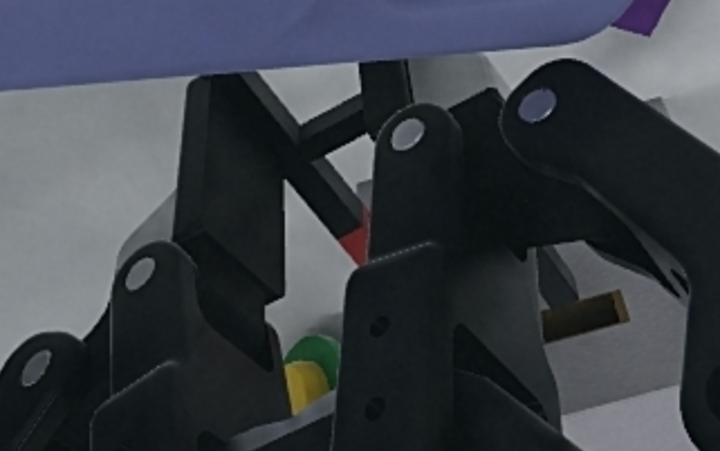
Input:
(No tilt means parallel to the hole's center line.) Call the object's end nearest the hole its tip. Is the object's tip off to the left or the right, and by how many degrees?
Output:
The right, 13.7°

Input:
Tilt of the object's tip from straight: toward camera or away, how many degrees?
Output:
Toward, 4.4°

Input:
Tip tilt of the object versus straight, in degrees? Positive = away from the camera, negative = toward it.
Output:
-4.4°

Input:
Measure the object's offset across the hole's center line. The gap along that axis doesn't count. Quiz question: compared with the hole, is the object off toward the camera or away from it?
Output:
Toward it

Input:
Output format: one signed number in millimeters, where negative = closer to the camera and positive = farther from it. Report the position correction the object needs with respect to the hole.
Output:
3.5

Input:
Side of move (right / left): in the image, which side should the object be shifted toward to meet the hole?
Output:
Right

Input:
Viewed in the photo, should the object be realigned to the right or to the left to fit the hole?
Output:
Right

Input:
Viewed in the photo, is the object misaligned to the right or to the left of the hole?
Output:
Left
